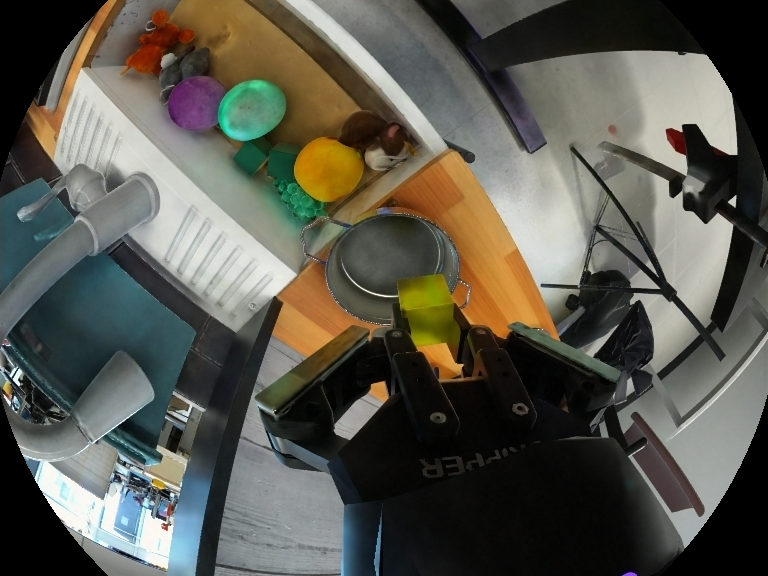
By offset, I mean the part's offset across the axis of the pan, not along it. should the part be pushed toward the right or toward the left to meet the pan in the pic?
toward the left

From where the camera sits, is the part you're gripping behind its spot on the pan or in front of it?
In front

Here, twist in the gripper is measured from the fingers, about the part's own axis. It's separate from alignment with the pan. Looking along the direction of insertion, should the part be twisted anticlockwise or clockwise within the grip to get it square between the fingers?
clockwise
